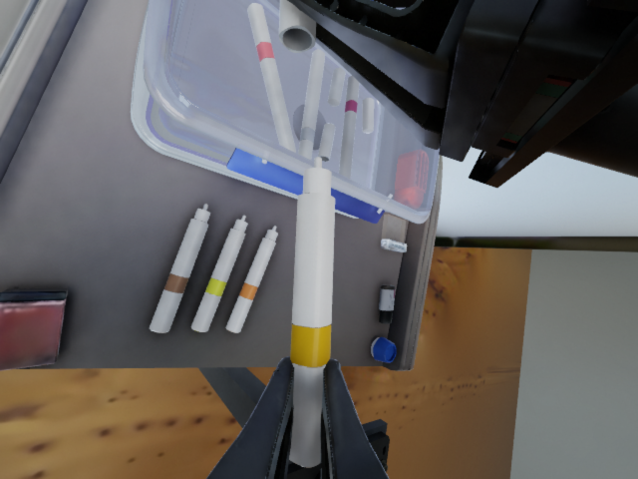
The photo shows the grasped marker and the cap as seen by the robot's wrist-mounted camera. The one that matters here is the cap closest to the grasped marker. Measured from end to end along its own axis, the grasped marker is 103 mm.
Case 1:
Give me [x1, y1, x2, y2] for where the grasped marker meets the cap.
[110, 0, 480, 370]
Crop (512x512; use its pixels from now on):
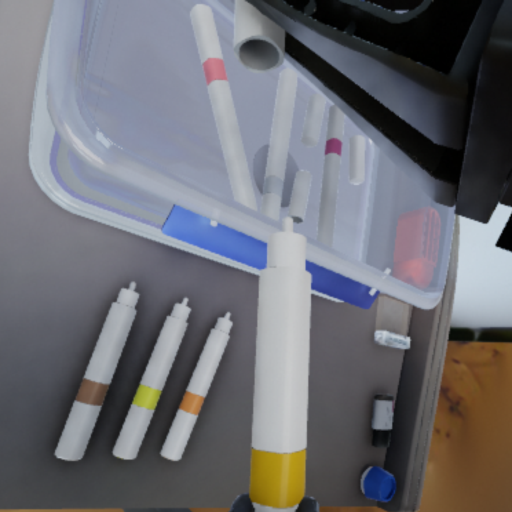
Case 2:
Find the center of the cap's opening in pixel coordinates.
(259, 55)
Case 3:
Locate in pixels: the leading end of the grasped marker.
(288, 216)
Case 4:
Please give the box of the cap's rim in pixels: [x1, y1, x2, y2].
[238, 39, 279, 69]
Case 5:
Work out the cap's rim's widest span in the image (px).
41 px
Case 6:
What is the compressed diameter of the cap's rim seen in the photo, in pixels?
30 px
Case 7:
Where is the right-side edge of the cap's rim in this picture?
(279, 57)
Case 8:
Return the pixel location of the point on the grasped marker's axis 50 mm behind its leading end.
(280, 405)
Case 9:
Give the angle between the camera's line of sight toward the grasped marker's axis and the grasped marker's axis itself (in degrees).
66.0°
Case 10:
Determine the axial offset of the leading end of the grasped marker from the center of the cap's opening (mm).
43.6 mm
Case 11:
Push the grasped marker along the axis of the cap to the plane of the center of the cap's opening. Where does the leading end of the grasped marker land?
(293, 55)
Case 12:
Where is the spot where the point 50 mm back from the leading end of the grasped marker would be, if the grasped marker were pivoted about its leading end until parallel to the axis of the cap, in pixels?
(281, 402)
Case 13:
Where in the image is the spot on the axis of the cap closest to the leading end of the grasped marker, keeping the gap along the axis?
(253, 216)
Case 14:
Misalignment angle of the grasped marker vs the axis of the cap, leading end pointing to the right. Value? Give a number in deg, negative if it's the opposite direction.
0.5
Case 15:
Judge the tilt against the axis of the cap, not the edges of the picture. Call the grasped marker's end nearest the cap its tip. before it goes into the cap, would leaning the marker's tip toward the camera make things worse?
no
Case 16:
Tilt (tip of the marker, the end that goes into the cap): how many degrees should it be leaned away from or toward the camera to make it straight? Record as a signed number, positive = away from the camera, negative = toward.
-6.4°
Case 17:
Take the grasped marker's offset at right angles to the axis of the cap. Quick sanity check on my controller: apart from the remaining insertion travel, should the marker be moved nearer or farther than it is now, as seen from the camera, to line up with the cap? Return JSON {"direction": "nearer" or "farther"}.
{"direction": "farther"}
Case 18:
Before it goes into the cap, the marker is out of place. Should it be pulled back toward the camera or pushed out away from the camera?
Pushed out
